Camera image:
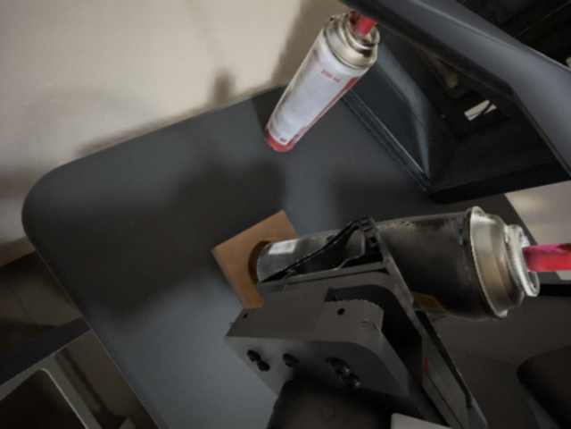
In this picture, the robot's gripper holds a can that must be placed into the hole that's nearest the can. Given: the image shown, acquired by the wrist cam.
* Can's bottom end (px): (279, 267)
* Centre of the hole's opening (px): (274, 264)
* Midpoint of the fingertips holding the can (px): (381, 251)
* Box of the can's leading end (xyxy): [256, 240, 299, 295]
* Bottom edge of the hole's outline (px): (275, 292)
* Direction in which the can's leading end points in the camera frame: [-0.62, 0.18, 0.76]
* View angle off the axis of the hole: 18.6°
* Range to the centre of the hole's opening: 24.4 cm
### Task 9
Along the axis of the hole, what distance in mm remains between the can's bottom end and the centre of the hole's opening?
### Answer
Unclear from this far: probably 0 to 25 mm. A closer look would settle it.
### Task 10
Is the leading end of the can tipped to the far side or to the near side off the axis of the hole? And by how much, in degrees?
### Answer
Near side, 17.4°
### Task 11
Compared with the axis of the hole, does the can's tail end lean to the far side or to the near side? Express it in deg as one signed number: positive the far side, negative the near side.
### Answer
17.4
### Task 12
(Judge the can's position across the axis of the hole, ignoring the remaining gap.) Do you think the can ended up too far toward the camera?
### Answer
No
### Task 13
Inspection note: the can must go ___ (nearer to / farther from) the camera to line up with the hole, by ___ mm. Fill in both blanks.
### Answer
Nearer to, 2.5 mm
